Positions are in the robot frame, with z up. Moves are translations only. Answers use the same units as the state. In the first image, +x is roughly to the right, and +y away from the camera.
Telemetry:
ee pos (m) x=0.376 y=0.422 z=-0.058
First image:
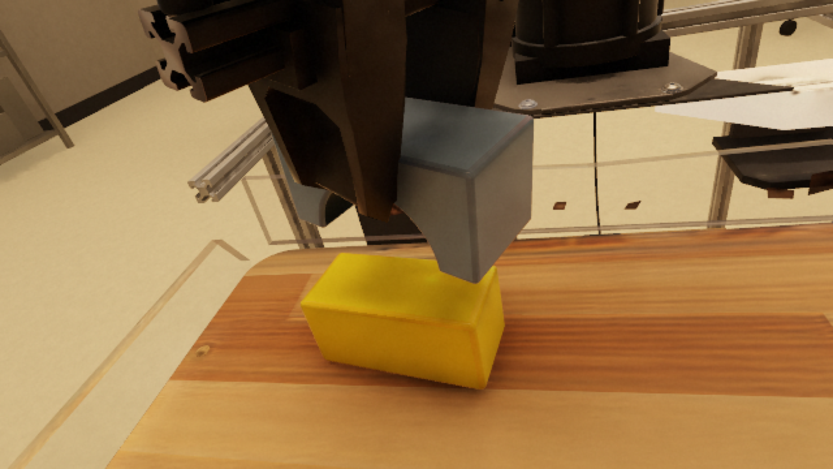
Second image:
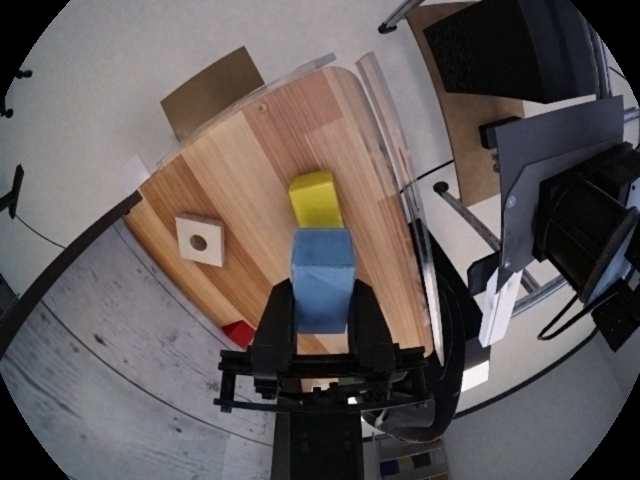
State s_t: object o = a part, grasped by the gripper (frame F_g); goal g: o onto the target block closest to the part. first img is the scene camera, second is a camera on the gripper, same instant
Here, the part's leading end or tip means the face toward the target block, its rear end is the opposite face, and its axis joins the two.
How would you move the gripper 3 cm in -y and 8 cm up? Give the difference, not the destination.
x=0.000 y=-0.030 z=0.080
